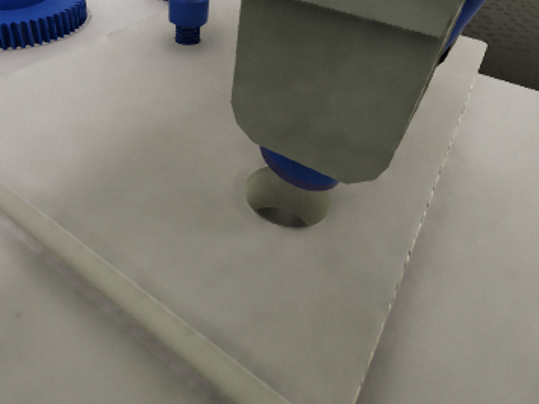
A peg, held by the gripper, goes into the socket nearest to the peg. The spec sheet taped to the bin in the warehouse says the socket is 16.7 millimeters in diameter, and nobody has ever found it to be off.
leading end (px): x=300, y=155
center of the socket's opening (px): x=286, y=193
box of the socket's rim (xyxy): [244, 165, 329, 226]
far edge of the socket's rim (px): x=293, y=166
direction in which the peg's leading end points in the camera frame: [-0.25, 0.69, 0.68]
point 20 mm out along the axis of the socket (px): x=307, y=110
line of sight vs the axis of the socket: 46.1°
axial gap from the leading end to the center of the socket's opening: 11.5 mm
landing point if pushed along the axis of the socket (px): x=289, y=200
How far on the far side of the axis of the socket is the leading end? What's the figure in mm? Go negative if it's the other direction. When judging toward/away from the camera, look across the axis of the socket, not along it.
-1.7
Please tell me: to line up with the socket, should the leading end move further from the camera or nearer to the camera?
further
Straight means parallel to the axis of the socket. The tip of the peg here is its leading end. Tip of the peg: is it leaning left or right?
Left.
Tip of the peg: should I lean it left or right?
Right.
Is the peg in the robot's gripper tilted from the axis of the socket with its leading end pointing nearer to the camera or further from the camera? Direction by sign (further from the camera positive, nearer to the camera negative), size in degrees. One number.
3.9
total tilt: 13.7°
